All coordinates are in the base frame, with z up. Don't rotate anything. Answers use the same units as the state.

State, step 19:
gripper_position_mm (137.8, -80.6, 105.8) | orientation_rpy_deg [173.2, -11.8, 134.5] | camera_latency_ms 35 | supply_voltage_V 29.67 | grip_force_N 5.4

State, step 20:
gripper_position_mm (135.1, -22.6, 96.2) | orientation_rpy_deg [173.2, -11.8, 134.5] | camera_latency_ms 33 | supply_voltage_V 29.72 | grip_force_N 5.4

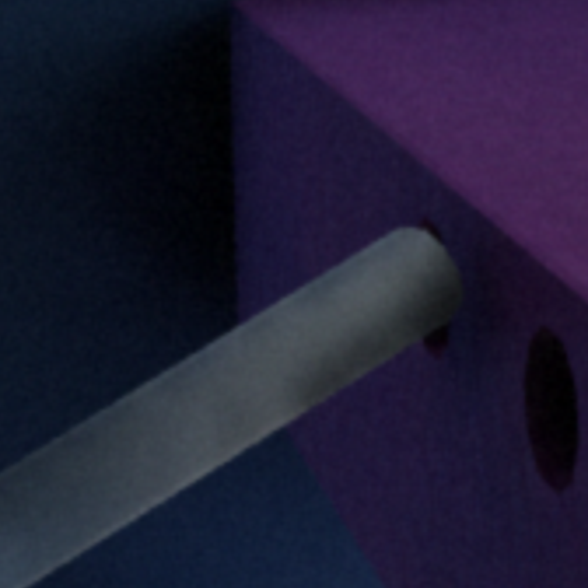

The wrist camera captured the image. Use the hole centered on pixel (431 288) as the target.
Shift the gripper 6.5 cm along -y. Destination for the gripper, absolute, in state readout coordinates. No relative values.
(135.1, -87.6, 96.2)
